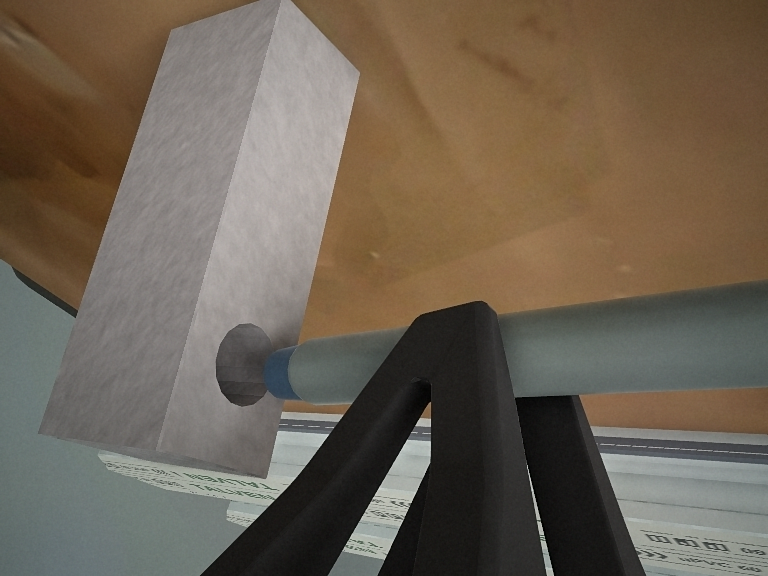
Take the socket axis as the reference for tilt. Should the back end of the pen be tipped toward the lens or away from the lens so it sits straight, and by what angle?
Away from the lens, 11.2°

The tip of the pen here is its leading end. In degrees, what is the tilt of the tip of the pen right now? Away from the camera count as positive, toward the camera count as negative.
+11.2°

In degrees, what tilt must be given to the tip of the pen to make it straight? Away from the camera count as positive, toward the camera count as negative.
-11.2°

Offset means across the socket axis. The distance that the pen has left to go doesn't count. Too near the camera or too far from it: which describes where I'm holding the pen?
Too far from it.

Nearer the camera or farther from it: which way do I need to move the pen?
Nearer the camera.

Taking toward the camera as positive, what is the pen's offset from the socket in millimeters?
-2.3 mm

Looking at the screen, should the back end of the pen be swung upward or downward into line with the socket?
downward

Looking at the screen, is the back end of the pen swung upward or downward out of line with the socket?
upward

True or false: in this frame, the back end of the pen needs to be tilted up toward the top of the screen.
False

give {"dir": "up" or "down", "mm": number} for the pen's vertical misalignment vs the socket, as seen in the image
{"dir": "down", "mm": 1.7}

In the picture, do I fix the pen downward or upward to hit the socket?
Fix it upward in the picture.
